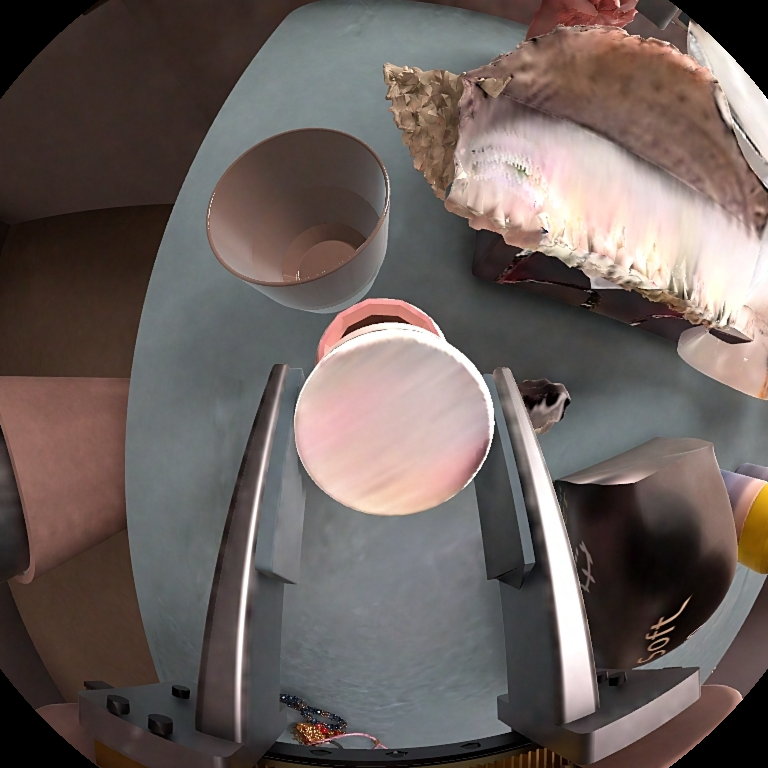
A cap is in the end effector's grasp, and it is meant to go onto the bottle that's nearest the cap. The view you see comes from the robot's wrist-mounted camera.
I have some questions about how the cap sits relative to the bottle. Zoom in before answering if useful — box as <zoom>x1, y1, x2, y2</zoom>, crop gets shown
<zoom>270, 220, 600, 550</zoom>
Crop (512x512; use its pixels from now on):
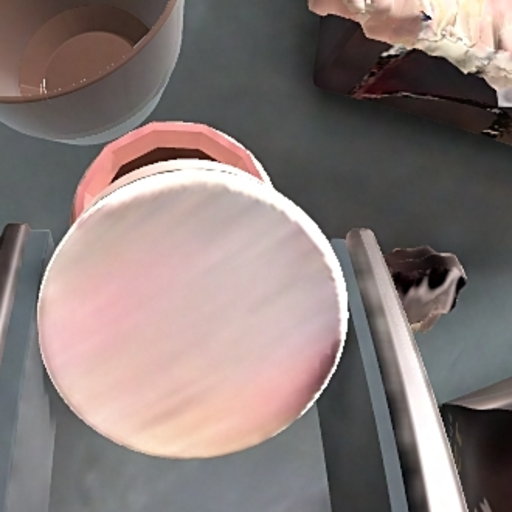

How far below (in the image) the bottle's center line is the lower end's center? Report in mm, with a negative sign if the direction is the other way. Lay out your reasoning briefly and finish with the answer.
Lower end at (187,286), bottle at (174,219)
Gap along the axis ≈ 6.1 mm
Pushed straight on, it lands at (187,284)
Its miss has a component of 65.0 px down in the image
Scale that way ≈ 5.81 px/mm
Offset = 65.0 / 5.81 = 11.2 mm
So: 11.2

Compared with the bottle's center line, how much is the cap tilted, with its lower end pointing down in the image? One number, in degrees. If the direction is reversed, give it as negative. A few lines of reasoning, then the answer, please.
Lower end at (187,286)
10 mm back along its center line: (191,310)
If it were straight, that would be at (188,291)
The difference has a component of 18.8 px down in the image
At about 7.02 px/mm, that's 18.8 / 7.02 = 2.7 mm
Its top leans asin(2.7 / 10) = 16° that way, so its lower end points up in the image
So: -16

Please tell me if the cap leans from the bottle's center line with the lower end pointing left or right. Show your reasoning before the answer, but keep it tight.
Lower end at (187,286)
10 mm back along its center line: (191,310)
If it were straight, that would be at (188,291)
The difference has a component of 3.2 px right
At about 7.06 px/mm, that's 3.2 / 7.06 = 0.5 mm
Its top leans asin(0.5 / 10) = 3° that way, so its lower end points left
So: left

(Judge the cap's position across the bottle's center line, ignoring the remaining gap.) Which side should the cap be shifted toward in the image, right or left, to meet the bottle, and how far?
Left, 2.2 mm

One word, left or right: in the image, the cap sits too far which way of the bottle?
right

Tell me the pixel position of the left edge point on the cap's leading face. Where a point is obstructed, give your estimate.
(60,287)

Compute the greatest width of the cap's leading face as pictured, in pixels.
250

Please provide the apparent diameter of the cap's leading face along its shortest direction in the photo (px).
236

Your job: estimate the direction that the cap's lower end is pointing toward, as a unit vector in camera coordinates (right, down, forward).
[-0.04, -0.27, 0.96]

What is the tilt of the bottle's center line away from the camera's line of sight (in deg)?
4

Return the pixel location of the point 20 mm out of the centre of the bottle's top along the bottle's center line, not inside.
(171,209)

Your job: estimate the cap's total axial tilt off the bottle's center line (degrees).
16

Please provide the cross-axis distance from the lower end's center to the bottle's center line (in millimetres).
11.4
